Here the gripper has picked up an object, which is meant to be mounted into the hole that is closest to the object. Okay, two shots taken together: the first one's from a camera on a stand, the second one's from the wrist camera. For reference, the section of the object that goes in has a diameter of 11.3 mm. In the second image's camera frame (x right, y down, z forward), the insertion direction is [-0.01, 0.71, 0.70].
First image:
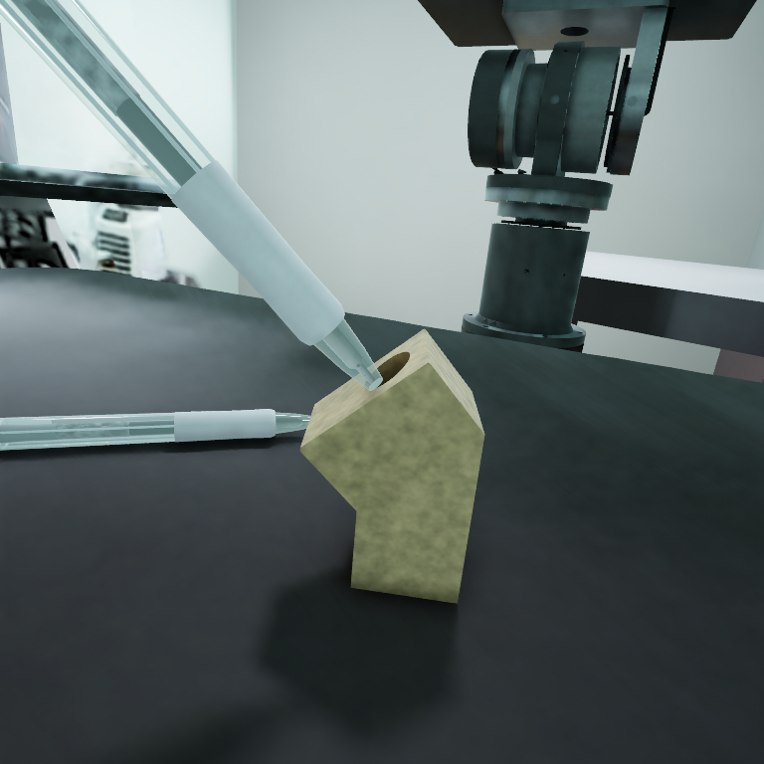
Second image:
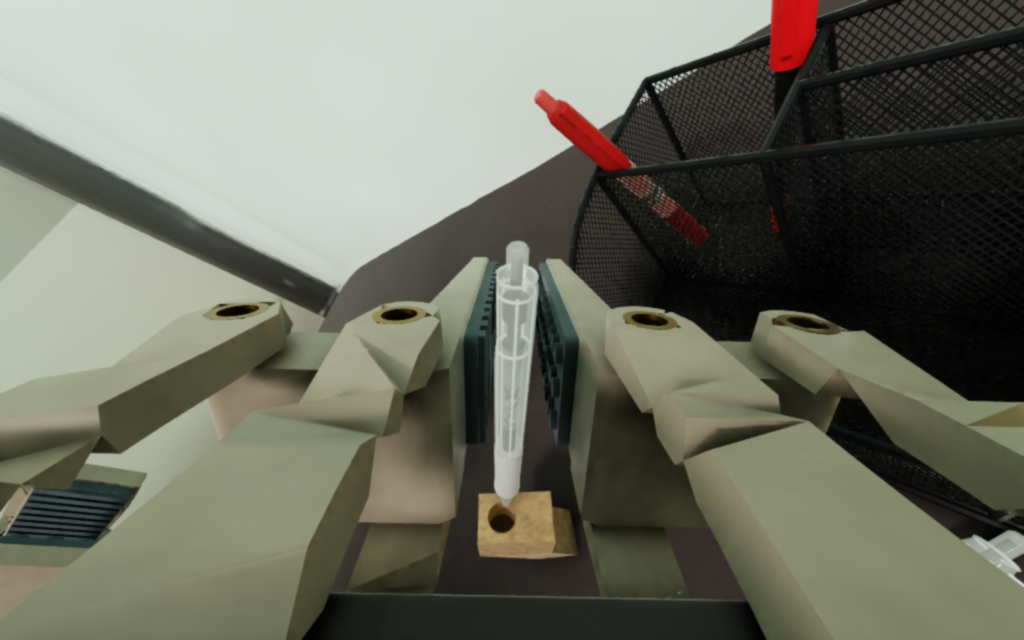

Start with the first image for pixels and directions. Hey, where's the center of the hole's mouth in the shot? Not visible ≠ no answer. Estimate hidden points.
(386, 370)

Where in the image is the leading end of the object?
(375, 384)

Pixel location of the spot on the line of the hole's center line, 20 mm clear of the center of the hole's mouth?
(333, 305)

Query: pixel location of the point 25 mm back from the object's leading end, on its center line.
(301, 300)

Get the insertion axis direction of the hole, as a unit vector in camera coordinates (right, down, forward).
[0.60, 0.73, 0.31]

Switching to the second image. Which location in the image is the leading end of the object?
(506, 502)

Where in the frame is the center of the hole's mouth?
(501, 517)

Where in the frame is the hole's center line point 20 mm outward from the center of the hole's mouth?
(501, 502)

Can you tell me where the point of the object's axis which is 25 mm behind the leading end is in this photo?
(507, 479)

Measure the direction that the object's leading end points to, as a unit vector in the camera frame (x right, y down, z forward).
[-0.03, 0.75, 0.67]

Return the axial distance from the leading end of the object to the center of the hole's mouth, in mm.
1

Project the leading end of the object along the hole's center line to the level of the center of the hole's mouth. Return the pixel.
(506, 502)

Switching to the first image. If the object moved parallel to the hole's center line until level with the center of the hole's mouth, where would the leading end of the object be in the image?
(378, 387)

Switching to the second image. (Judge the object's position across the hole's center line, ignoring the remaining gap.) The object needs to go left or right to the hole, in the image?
Left

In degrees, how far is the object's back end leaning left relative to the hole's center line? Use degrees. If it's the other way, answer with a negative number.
-1

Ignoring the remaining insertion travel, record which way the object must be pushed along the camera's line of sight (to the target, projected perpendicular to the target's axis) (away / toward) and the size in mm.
Toward, 6 mm

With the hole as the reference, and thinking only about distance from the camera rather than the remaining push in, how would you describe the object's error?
Further from the camera than the target

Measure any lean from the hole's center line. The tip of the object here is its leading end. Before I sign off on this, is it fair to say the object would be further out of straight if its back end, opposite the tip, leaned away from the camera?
Yes

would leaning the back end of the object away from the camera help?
no

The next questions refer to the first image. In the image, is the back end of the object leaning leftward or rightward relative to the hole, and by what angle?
Leftward, 2°

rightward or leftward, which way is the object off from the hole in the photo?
leftward

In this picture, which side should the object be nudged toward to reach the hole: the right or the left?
It should be nudged toward the right.
